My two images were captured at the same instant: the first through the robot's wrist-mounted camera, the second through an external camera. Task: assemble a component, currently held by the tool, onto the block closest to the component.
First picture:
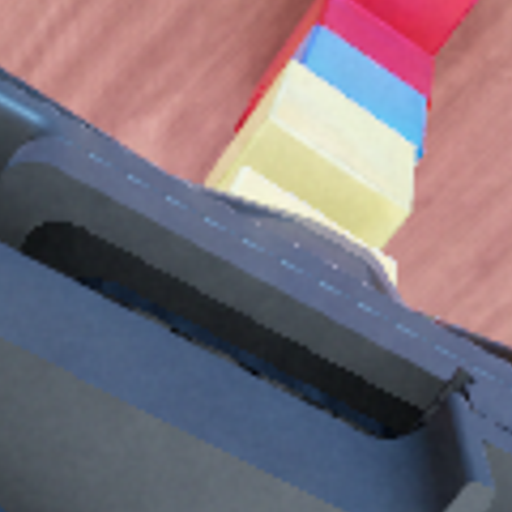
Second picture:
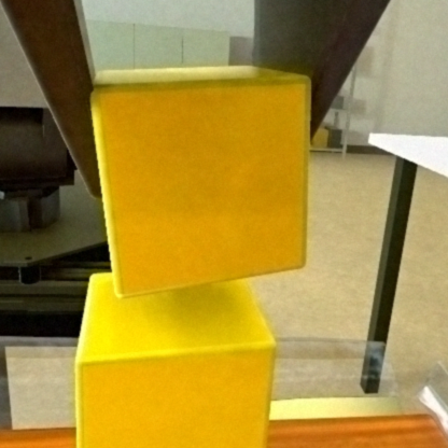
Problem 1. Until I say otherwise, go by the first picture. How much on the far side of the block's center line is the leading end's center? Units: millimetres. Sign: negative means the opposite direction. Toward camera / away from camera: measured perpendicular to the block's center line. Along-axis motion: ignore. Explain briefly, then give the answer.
The first picture: leading end at (273, 283), block at (289, 231)
The second picture: leading end at (200, 243), block at (174, 303)
Let g be the gap along the axis, d the offset away from the first picture's camera, and s the offset to the right in the first picture
s ≈ -0.1 mm
In the first picture it looks 8.9 mm out along the axis: 0.44 g + 0.9 d = 8.9
In the second picture it looks 10.1 mm out along the axis: 0.87 g + 0.2 d + 0.45 s = 10.1
Solving: g = 10.6 mm, d = 4.7 mm
Answer: 4.7
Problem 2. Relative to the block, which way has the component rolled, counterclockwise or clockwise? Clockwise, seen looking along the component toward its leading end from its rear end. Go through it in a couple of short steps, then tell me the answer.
Across its leading end, its midline runs from (195, 234) to (349, 331)
Matched to the block, that would run from (197, 231) to (348, 334)
So it's rolled about 2° counterclockwise
Answer: Counterclockwise
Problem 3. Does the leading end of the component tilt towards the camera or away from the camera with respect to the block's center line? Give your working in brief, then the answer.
Leading end at (273, 283)
10 mm back along its center line: (265, 307)
If it were straight, that would be at (264, 313)
The difference has a component of 6.1 px towards the camera
At about 5.59 px/mm, that's 6.1 / 5.59 = 1.1 mm
Its rear end leans asin(1.1 / 10) = 6° that way, so its leading end points away from the camera
Answer: Away
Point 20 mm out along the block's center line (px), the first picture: (273, 286)
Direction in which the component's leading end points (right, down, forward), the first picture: [0.10, -0.38, 0.92]
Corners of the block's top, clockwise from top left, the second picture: (89, 271), (240, 264), (282, 344), (70, 363)
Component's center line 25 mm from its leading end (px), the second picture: (191, 101)
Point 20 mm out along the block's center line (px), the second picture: (177, 195)
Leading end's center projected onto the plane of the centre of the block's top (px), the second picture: (198, 297)
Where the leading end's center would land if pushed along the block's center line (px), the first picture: (282, 254)
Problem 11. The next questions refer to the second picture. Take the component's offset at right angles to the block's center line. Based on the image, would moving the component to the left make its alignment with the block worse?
No
